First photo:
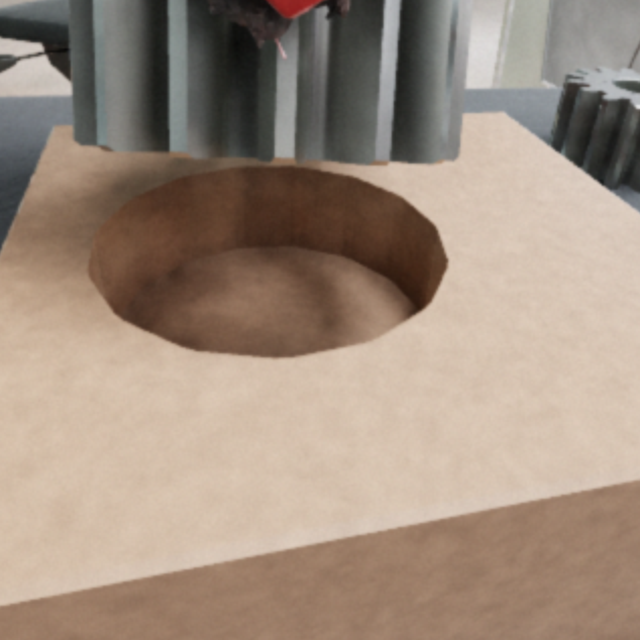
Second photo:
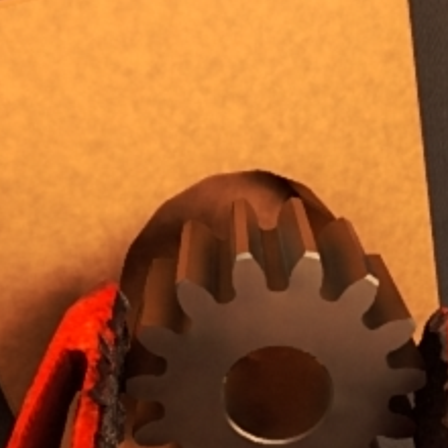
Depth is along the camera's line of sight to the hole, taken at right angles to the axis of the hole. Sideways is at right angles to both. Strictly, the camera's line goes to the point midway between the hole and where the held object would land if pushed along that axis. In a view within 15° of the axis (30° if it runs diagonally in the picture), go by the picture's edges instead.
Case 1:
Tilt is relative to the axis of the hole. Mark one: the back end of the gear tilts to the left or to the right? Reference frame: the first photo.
right

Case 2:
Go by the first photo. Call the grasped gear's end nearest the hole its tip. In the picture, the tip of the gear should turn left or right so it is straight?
right

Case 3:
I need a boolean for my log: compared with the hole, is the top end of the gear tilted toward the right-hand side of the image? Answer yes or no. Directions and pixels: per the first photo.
yes

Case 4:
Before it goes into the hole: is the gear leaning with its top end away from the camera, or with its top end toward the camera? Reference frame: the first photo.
away
